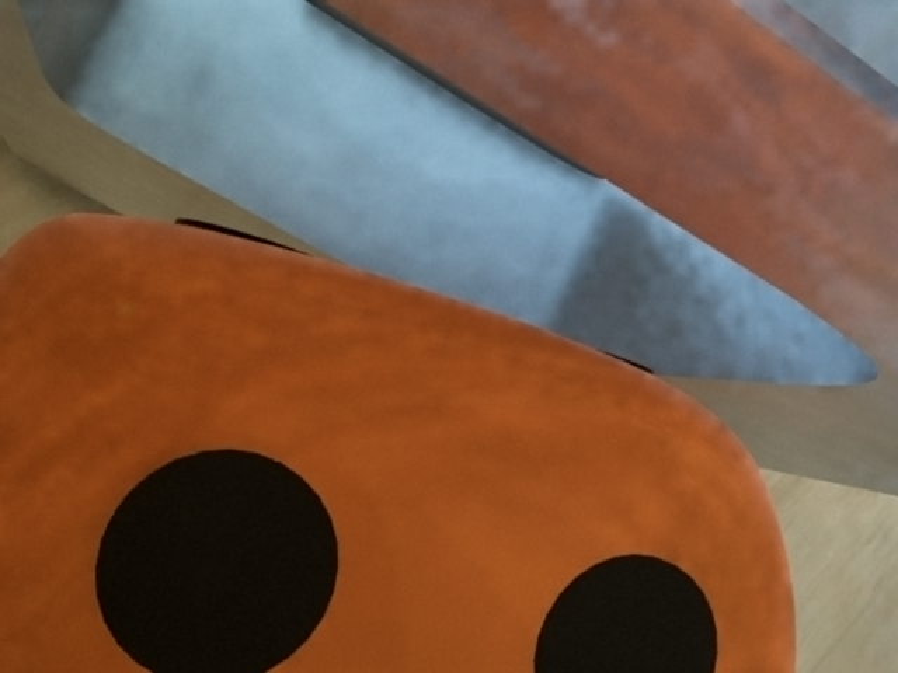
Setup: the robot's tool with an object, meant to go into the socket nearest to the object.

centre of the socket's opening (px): [380, 210]
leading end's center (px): [392, 303]
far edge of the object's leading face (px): [375, 318]
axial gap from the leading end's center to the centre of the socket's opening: 8.1 mm
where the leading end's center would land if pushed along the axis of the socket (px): [422, 243]

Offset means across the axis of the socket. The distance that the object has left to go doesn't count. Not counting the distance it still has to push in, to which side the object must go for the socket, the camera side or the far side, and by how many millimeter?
To the camera side, 5.2 mm.

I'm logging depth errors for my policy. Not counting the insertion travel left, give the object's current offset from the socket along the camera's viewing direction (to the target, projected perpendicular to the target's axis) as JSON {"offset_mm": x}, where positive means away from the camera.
{"offset_mm": 5.2}

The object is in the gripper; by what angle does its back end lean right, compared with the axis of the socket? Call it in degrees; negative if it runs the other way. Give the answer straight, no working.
+10

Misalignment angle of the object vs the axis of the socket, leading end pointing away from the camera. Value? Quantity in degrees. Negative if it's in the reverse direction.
-4

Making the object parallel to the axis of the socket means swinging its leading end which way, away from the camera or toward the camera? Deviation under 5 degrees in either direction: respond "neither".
neither
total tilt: 10 degrees
